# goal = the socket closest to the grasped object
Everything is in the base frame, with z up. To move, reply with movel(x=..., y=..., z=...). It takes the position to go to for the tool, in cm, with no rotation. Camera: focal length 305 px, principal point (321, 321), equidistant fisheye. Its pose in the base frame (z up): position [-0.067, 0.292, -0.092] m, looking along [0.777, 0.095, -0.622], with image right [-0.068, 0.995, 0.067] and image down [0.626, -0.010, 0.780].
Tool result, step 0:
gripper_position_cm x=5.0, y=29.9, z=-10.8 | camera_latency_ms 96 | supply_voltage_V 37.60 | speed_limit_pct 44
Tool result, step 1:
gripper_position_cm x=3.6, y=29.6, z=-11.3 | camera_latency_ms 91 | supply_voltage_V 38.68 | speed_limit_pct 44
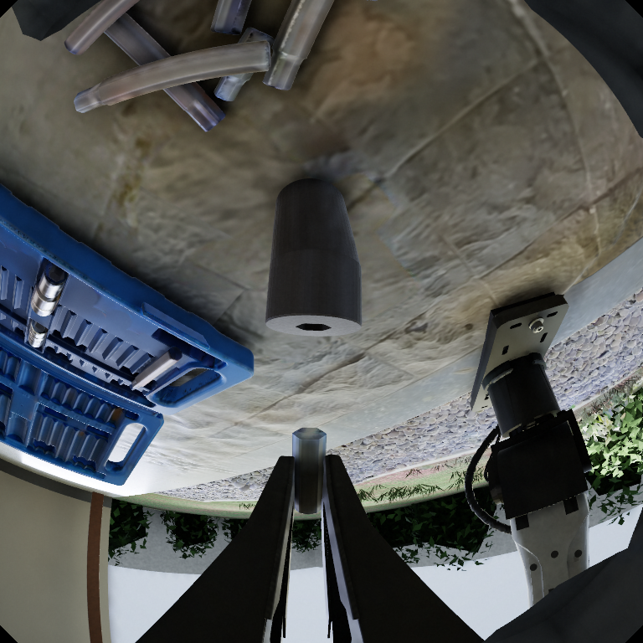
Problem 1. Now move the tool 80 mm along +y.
movel(x=3.6, y=37.6, z=-11.3)
